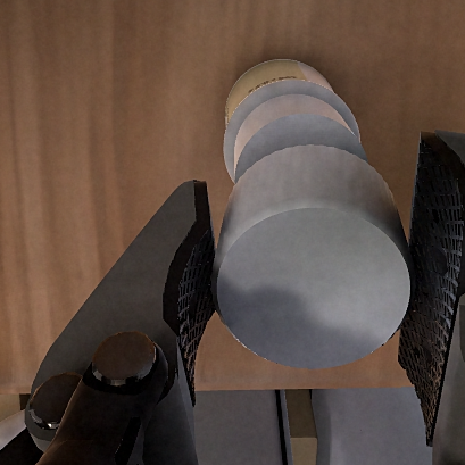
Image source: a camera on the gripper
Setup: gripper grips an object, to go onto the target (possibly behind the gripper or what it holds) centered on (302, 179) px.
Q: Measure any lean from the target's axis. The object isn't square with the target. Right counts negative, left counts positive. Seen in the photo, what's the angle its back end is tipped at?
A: 7°
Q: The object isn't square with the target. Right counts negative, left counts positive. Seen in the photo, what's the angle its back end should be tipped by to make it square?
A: -7°
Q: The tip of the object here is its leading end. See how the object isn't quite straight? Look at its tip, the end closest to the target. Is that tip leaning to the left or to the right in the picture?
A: Right
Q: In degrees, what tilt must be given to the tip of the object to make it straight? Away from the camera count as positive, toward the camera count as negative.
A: +5°
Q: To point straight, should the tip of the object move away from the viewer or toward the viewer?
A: away
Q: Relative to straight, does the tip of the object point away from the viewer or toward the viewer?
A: toward
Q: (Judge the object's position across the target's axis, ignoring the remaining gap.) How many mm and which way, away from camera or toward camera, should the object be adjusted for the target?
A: 3.8 mm toward the camera.
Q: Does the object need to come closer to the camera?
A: Yes.
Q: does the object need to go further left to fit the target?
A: no
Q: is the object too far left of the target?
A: yes
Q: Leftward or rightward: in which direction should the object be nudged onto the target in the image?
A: Rightward
